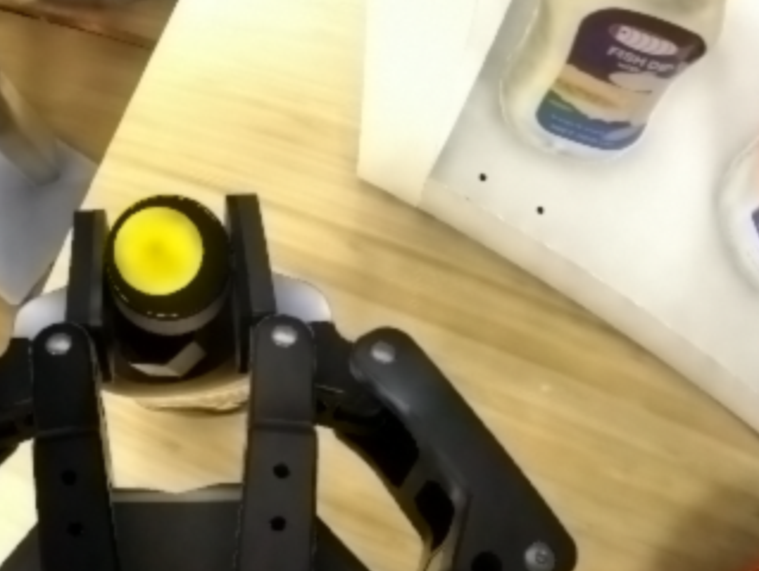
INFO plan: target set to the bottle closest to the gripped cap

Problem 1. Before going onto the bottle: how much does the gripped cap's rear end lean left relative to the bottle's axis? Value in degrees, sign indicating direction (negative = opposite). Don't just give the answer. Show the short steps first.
Leading end at (170, 272)
20 mm back along its center line: (168, 260)
If it were straight, that would be at (151, 248)
The difference has a component of 16.5 px right
At about 4.29 px/mm, that's 16.5 / 4.29 = 3.8 mm
Its rear end leans asin(3.8 / 20) = 11° that way, so its leading end points left
=> -11
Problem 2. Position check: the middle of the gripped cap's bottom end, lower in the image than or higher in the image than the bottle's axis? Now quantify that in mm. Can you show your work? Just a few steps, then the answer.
Leading end at (170, 272), bottle at (151, 320)
Gap along the axis ≈ 12.2 mm
Pushed straight on, it lands at (179, 284)
Its miss has a component of 33.3 px toward the top of the picture
Scale that way ≈ 3.53 px/mm
Offset = 33.3 / 3.53 = 9.4 mm
=> 9.4 mm higher
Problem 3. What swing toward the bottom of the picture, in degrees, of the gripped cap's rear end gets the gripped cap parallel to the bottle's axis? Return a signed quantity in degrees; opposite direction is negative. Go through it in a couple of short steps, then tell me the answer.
Leading end at (170, 272)
20 mm back along its center line: (168, 260)
If it were straight, that would be at (151, 248)
The difference has a component of 12.8 px toward the bottom of the picture
At about 4.16 px/mm, that's 12.8 / 4.16 = 3.1 mm
Its rear end leans asin(3.1 / 20) = 9° that way, so its leading end points toward the top of the picture
=> -9
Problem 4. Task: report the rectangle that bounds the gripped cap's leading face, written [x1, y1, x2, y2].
[108, 212, 232, 334]
